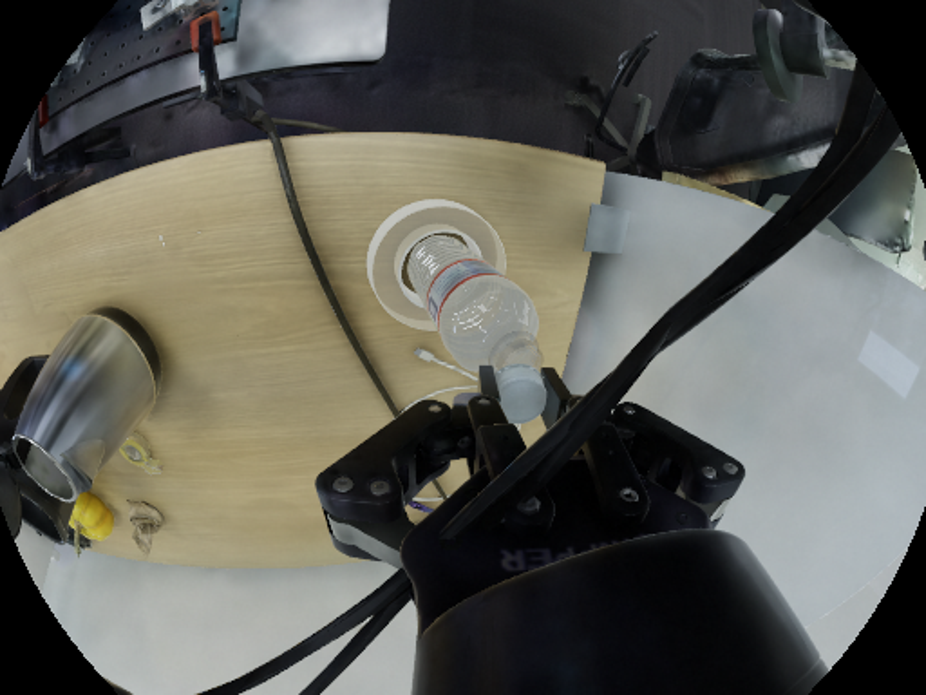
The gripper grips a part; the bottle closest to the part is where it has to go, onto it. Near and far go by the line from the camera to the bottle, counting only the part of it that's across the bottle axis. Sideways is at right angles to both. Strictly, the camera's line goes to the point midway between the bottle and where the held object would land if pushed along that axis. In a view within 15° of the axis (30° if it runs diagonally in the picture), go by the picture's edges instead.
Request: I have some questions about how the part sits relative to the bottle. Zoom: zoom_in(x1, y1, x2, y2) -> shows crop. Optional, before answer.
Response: zoom_in(410, 290, 600, 480)
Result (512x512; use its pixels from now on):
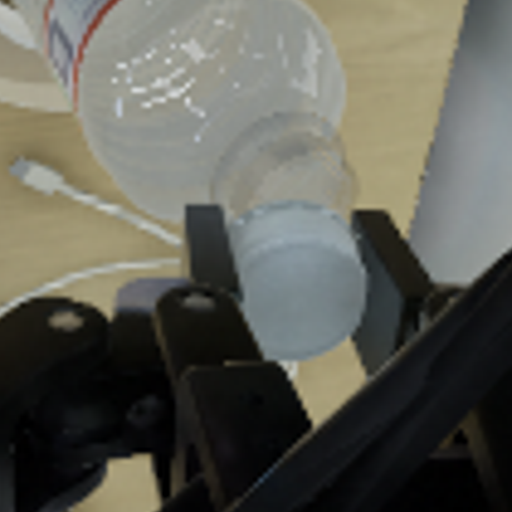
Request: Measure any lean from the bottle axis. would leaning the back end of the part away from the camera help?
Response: yes
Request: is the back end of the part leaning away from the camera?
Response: no
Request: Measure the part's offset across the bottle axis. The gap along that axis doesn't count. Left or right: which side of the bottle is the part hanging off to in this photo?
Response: left
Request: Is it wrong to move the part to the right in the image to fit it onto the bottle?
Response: No
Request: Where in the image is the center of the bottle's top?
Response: (304, 207)
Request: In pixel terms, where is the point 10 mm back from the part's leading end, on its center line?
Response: (293, 298)
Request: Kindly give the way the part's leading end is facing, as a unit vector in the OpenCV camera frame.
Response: [-0.01, -0.41, 0.91]
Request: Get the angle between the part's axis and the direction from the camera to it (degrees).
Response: 32
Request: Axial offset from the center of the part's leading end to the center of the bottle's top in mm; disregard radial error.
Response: 14 mm
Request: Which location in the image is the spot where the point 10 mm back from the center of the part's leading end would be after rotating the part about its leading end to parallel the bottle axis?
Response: (309, 301)
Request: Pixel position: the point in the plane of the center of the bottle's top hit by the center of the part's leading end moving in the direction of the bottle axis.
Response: (255, 227)
